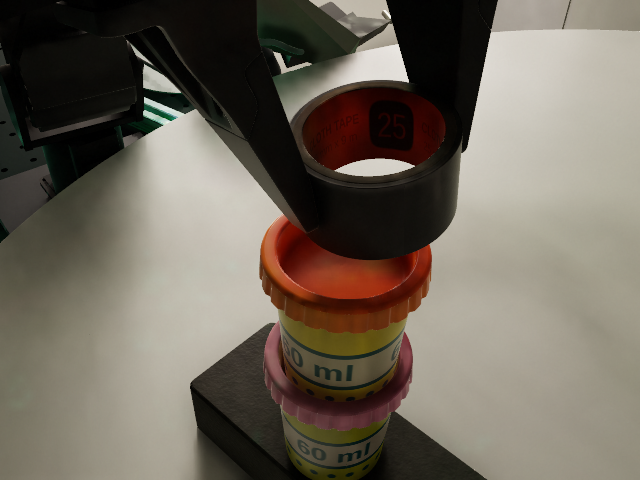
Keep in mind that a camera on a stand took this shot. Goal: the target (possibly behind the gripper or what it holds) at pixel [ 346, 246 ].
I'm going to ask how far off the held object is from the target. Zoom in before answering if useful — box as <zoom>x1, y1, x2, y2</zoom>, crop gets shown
<zoom>170, 80, 500, 410</zoom>
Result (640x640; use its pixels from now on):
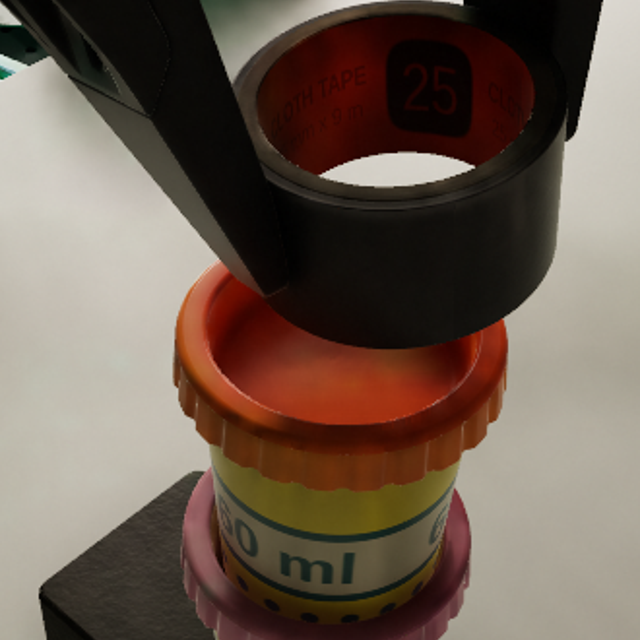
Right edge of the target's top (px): x=509, y=335
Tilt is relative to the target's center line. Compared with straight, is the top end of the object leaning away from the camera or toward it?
Toward
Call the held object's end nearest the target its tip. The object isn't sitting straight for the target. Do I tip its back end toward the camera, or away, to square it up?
Away
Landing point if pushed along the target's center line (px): x=392, y=295
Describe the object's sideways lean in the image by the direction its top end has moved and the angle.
Left, 6°
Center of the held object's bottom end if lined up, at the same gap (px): x=345, y=263
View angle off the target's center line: 48 degrees
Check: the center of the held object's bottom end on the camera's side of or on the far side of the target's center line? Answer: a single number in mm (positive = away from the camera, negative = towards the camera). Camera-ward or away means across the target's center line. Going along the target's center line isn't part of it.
7.3
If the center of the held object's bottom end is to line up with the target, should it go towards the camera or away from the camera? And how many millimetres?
7.3 mm towards
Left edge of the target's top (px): x=176, y=311
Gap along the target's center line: 11.7 mm
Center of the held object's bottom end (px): x=398, y=235
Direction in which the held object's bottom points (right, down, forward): [0.09, 0.70, 0.71]
